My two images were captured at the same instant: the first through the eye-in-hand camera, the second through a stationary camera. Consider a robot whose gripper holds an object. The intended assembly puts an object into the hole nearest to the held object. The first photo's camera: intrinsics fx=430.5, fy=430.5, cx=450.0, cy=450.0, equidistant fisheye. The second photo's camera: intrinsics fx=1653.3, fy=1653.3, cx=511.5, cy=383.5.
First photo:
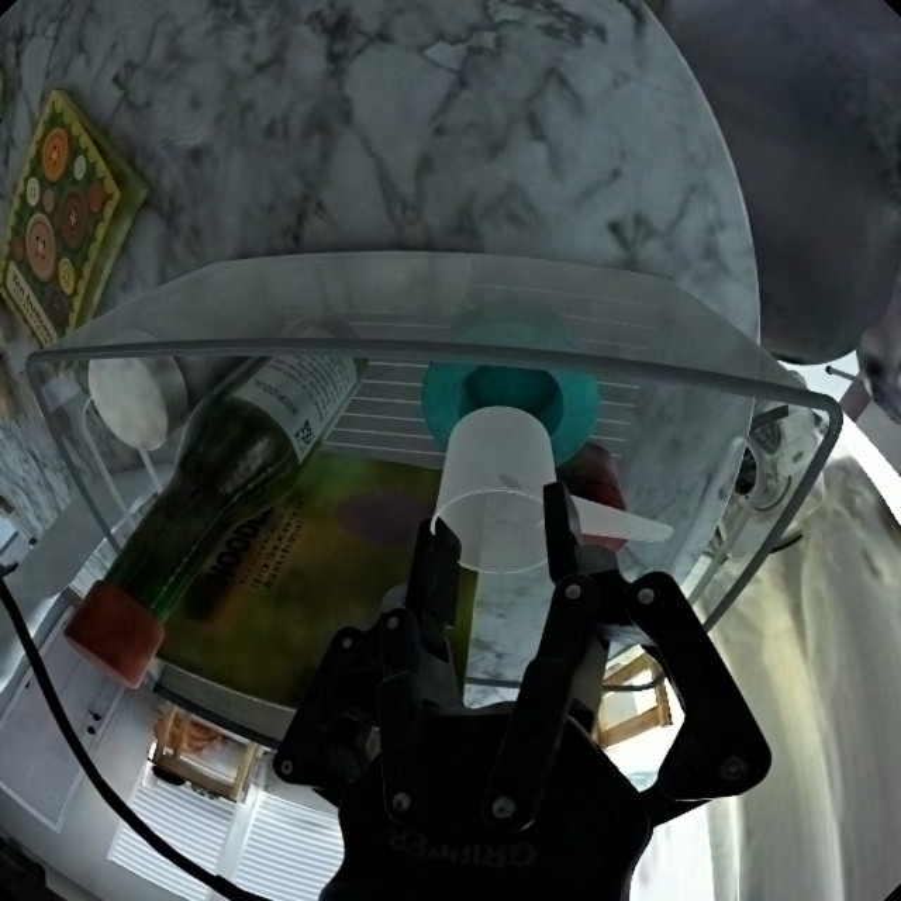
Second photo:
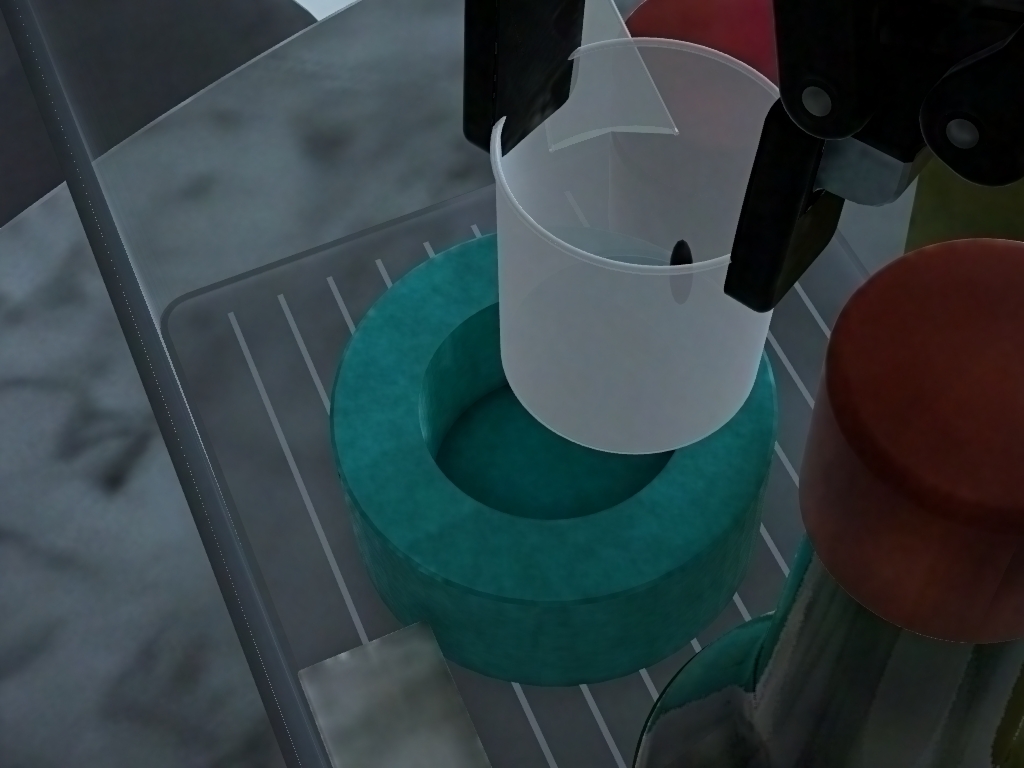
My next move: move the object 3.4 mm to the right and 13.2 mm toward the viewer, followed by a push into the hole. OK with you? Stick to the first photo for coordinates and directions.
No. Swing the object's back end 4° toward the viewer, pivoting on its leading end. Then make that move, and push it straight in.
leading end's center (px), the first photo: [499, 447]
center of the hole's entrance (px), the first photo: [510, 407]
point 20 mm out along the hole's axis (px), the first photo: [508, 432]
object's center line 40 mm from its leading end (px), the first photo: [497, 517]
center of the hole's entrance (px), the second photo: [552, 400]
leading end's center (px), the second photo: [629, 349]
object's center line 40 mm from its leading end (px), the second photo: [647, 189]
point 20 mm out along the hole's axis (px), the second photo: [549, 336]
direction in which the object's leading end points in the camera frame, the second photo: [-0.01, 0.59, 0.81]
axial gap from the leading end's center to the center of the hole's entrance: 11.5 mm
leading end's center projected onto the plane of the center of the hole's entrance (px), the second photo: [628, 386]
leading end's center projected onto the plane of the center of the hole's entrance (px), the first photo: [501, 432]
